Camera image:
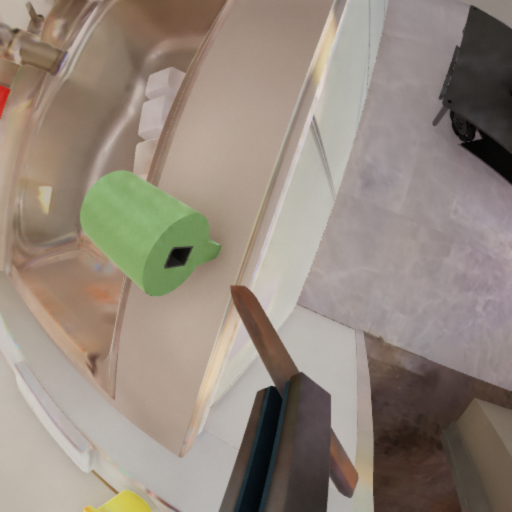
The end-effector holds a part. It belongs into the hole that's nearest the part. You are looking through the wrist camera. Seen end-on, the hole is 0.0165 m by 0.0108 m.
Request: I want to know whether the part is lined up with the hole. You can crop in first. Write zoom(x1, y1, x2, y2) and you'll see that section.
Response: zoom(140, 150, 410, 420)
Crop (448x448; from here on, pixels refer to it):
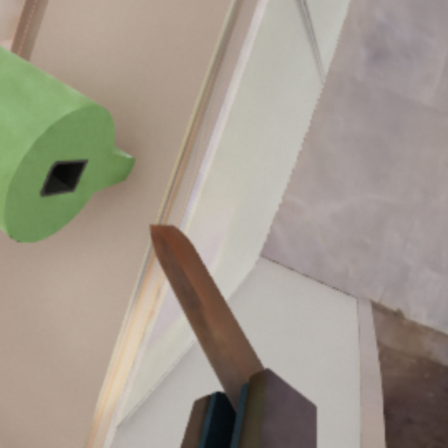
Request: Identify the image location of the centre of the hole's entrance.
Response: (64, 177)
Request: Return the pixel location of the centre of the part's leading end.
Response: (160, 224)
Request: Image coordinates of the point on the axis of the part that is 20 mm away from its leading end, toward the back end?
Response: (195, 290)
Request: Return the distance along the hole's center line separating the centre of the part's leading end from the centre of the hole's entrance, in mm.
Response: 38.2
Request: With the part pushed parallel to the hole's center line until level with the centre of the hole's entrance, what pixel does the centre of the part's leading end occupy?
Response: (60, 155)
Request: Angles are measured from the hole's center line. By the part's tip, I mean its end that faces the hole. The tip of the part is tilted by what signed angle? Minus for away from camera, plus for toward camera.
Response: -4°
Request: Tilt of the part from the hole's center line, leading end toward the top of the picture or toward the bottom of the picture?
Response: up
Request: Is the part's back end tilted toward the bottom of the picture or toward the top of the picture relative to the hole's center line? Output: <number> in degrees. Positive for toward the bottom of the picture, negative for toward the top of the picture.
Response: 27
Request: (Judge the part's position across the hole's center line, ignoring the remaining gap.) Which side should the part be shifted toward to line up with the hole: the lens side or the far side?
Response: the far side
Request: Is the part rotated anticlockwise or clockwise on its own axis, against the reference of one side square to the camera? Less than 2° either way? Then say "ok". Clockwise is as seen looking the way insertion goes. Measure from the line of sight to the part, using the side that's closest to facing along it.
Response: anticlockwise
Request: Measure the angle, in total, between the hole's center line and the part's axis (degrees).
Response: 28
